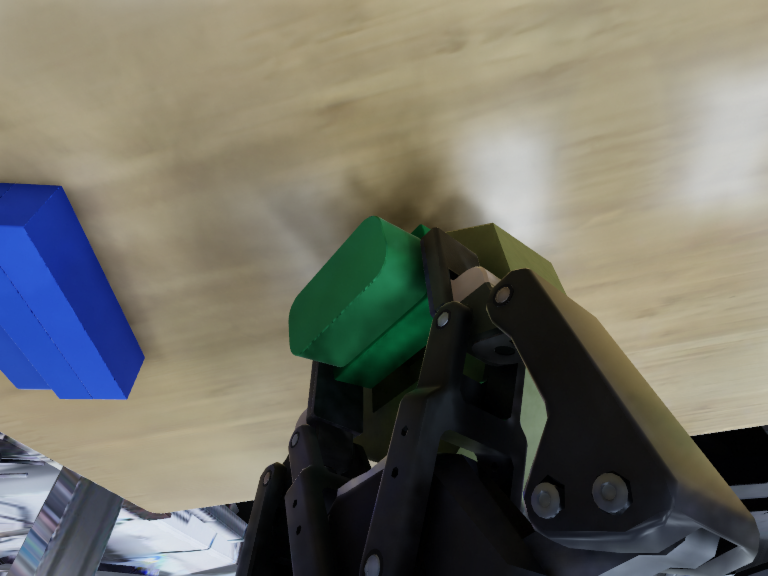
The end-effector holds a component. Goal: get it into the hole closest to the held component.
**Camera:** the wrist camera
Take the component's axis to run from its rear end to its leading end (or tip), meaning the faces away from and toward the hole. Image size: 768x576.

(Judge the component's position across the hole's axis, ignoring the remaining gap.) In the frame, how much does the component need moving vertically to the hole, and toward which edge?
7.4 mm, toward the bottom edge

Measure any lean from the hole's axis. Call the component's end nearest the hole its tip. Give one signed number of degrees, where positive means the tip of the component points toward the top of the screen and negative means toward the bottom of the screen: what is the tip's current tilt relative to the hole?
4

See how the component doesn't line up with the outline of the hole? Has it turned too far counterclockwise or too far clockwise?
counterclockwise

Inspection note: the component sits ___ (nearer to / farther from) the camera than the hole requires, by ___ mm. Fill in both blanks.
Farther from, 4.1 mm

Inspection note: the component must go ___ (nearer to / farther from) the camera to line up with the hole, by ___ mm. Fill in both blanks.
Nearer to, 4.1 mm

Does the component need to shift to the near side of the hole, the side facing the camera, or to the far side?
near

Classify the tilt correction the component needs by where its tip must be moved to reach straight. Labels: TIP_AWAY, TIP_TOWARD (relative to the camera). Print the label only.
TIP_TOWARD

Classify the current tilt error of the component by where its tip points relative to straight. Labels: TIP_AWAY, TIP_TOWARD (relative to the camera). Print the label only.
TIP_AWAY
